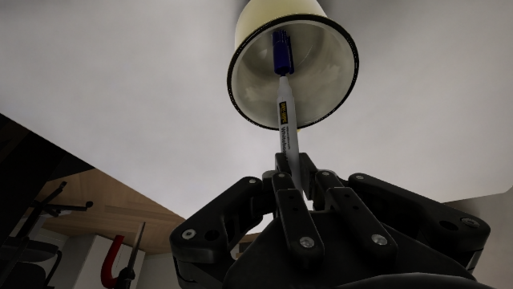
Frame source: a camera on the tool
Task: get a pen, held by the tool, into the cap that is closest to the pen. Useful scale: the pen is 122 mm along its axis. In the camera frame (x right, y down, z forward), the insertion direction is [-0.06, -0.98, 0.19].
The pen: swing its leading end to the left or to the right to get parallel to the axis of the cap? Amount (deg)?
0°
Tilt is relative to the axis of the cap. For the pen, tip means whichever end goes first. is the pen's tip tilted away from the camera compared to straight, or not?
yes
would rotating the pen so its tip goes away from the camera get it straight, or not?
no
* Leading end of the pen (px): (282, 71)
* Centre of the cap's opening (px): (282, 70)
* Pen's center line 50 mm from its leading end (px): (287, 121)
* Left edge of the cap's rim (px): (275, 71)
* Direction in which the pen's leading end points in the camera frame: [-0.05, -0.96, 0.26]
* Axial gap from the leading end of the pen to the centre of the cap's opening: 0.8 mm
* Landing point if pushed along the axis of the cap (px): (282, 70)
